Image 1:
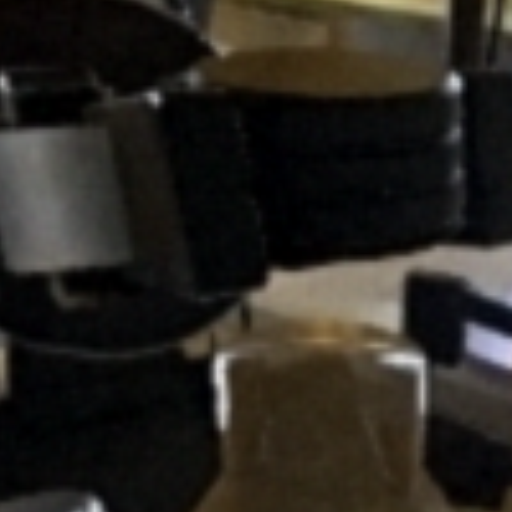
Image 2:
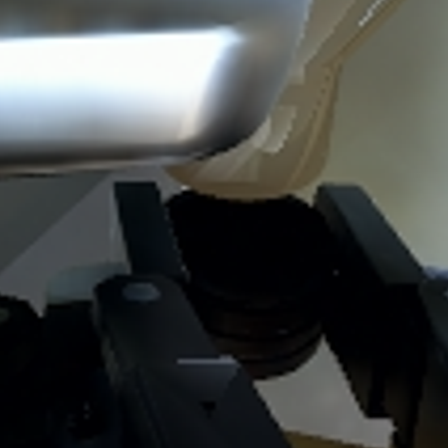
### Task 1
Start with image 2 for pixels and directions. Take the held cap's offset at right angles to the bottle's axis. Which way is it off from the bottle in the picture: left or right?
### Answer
Right
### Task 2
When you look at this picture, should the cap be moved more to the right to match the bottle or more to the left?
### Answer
left
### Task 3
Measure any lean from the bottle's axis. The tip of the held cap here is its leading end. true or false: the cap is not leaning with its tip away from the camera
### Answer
false
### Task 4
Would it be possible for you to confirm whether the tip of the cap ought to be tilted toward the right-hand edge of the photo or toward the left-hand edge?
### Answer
It ought to be tilted toward the left-hand edge.
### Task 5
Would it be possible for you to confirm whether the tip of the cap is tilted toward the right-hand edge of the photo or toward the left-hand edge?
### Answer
It is tilted toward the right-hand edge.
